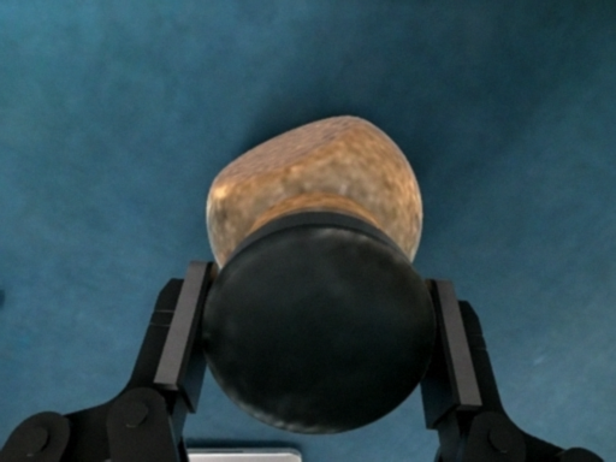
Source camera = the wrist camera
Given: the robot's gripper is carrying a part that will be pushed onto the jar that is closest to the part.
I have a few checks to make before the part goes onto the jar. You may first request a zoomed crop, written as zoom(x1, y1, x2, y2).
zoom(110, 102, 470, 462)
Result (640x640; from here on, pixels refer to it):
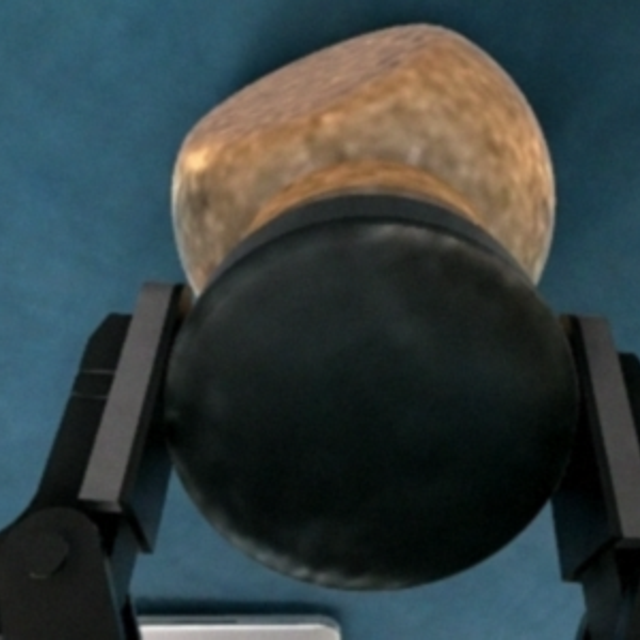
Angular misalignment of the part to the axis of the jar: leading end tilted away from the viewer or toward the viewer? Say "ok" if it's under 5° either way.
away
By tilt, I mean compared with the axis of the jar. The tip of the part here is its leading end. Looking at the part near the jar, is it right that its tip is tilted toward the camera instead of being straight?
No
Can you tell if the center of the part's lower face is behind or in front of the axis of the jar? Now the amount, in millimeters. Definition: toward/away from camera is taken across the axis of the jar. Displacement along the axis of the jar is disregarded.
4.9 mm behind
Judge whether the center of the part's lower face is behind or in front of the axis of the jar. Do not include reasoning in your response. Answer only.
behind
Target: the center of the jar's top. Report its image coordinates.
(370, 320)
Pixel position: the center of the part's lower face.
(368, 373)
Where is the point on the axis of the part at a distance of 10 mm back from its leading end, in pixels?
(370, 402)
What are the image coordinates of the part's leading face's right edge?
(552, 362)
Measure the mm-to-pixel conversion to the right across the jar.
5.4
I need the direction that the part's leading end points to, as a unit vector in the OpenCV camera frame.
[0.00, -0.27, 0.96]
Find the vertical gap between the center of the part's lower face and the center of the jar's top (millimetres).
9.1
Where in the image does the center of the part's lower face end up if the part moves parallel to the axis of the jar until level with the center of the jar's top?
(366, 343)
